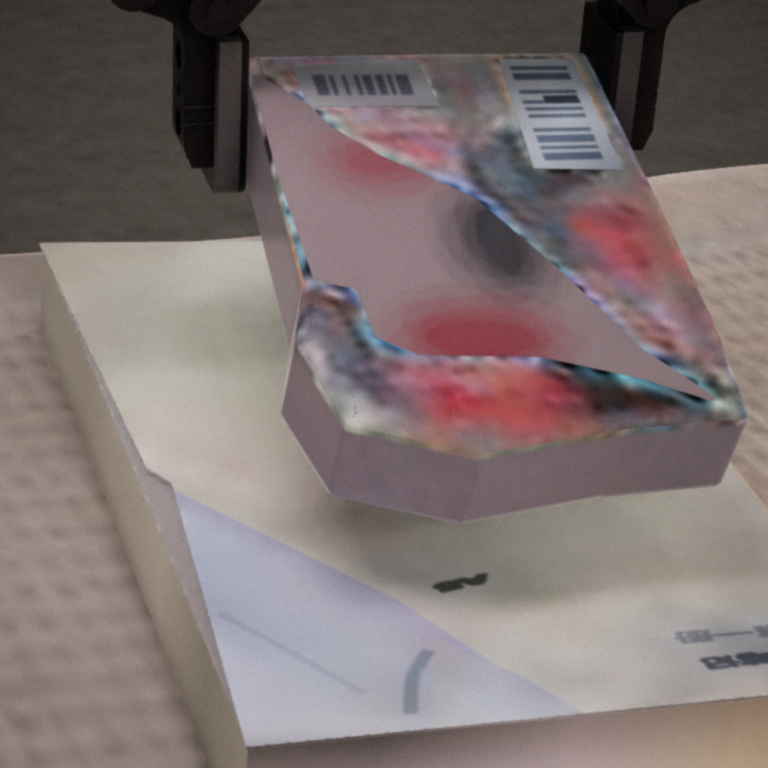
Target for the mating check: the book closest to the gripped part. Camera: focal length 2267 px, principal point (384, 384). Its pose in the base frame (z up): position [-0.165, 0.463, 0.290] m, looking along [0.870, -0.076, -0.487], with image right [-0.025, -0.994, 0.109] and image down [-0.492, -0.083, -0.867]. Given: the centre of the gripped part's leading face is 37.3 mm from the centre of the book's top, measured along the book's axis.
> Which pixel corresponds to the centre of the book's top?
(421, 434)

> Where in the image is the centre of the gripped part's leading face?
(454, 311)

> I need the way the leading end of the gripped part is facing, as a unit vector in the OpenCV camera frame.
[-0.17, 0.69, 0.71]

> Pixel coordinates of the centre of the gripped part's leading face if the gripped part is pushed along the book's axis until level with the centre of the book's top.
(433, 455)

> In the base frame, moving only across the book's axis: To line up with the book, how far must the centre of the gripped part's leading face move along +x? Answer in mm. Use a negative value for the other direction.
+8.8

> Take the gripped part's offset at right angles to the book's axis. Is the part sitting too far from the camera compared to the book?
No

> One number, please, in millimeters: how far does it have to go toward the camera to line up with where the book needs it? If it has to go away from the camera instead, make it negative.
-8.5 mm

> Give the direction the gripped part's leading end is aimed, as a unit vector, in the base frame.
[0.28, 0.06, -0.96]

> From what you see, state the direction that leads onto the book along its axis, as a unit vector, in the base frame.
[0.00, 0.00, -1.00]

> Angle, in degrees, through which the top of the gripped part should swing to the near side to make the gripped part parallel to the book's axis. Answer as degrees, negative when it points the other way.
-16

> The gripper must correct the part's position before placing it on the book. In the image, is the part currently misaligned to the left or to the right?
To the right

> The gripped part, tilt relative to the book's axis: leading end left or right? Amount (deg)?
5 deg left

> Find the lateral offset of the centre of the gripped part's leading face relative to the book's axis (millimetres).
9.1
